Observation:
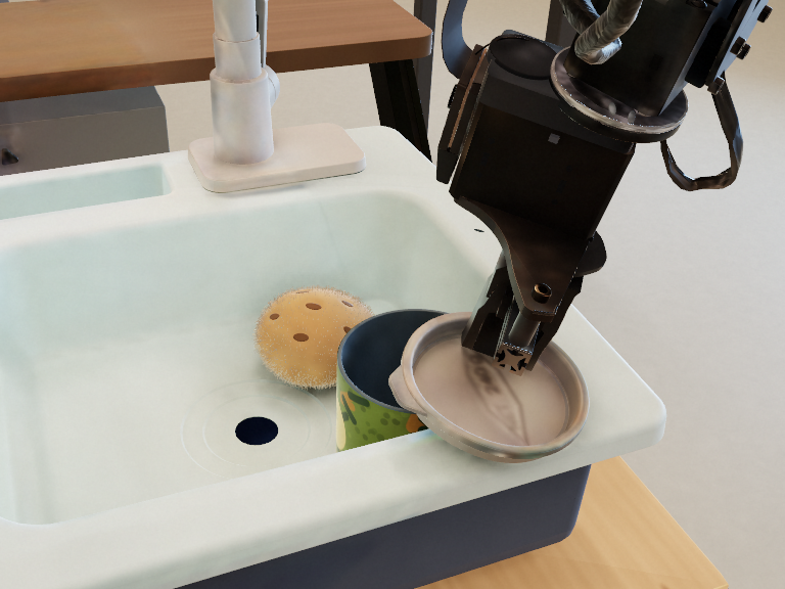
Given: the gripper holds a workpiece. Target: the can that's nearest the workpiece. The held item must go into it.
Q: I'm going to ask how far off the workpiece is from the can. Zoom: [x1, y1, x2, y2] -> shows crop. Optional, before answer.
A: [280, 119, 750, 589]
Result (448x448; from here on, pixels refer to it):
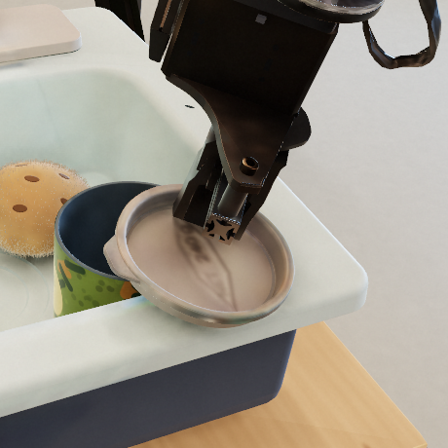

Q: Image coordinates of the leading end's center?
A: (198, 263)

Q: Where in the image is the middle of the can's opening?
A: (135, 227)

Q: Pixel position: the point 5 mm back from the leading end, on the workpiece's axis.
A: (202, 254)

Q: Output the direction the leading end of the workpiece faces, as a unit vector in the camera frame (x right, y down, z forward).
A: [-0.23, 0.74, 0.64]

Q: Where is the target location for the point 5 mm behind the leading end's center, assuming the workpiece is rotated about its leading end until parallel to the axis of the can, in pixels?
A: (200, 252)

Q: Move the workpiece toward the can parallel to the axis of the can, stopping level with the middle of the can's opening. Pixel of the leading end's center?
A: (196, 278)

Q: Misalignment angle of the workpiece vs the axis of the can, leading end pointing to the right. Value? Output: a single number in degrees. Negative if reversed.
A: -12

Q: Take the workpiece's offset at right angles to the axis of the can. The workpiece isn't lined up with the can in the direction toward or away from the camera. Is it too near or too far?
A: Too near

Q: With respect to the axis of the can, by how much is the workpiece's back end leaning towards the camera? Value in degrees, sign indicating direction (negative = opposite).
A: 5

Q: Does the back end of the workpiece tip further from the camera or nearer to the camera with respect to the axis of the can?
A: Nearer
